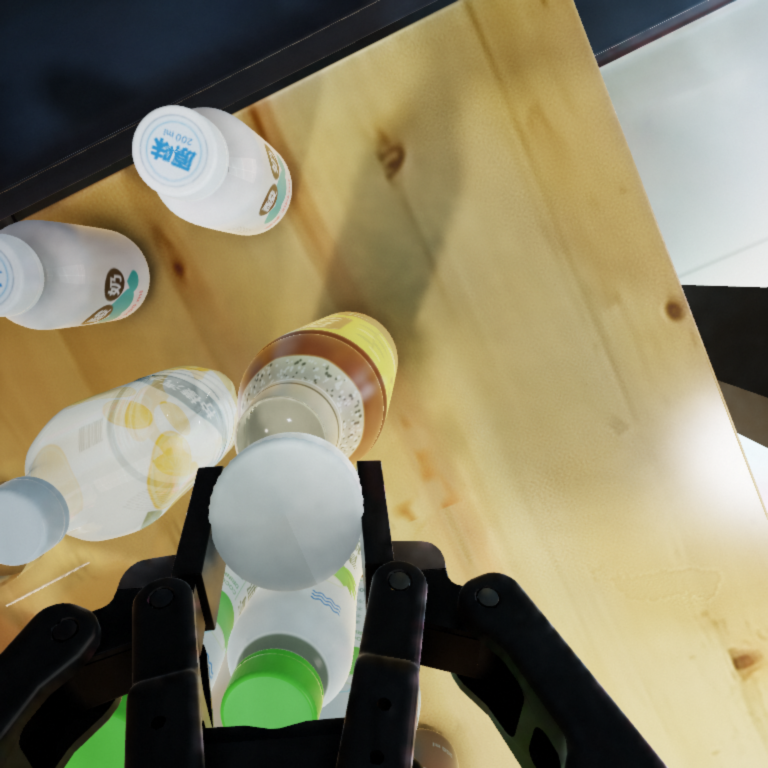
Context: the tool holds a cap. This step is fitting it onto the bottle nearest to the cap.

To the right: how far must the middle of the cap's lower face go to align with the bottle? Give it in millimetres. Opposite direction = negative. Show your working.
Leading end at (292, 503), bottle at (281, 441)
Gap along the axis ≈ 39.4 mm
Pushed straight on, it lands at (316, 461)
Its miss has a component of 33.9 px to the right
Scale that way ≈ 2.98 px/mm
Offset = 33.9 / 2.98 = 11.4 mm
Answer: -11.4

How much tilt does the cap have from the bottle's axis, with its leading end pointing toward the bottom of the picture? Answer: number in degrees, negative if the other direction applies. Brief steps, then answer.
Leading end at (292, 503)
10 mm back along its center line: (288, 510)
If it were straight, that would be at (284, 517)
The difference has a component of 6.7 px toward the top of the picture
At about 3.72 px/mm, that's 6.7 / 3.72 = 1.8 mm
Its rear end leans asin(1.8 / 10) = 10° that way, so its leading end points toward the bottom of the picture
Answer: +10

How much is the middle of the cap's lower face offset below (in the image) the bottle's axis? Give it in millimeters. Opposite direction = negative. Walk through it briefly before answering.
Leading end at (292, 503), bottle at (281, 441)
Gap along the axis ≈ 39.4 mm
Pushed straight on, it lands at (316, 461)
Its miss has a component of 19.4 px toward the bottom of the picture
Scale that way ≈ 2.9 px/mm
Offset = 19.4 / 2.9 = 6.7 mm
Answer: +6.7

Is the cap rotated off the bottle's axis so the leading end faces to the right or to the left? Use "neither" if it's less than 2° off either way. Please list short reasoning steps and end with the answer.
Leading end at (292, 503)
10 mm back along its center line: (288, 510)
If it were straight, that would be at (284, 517)
The difference has a component of 4.1 px to the right
At about 3.87 px/mm, that's 4.1 / 3.87 = 1.1 mm
Its rear end leans asin(1.1 / 10) = 6° that way, so its leading end points to the left
Answer: left
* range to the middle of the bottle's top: 21.1 cm
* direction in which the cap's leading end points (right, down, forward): [-0.05, 0.01, 1.00]
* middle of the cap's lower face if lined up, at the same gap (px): (249, 479)
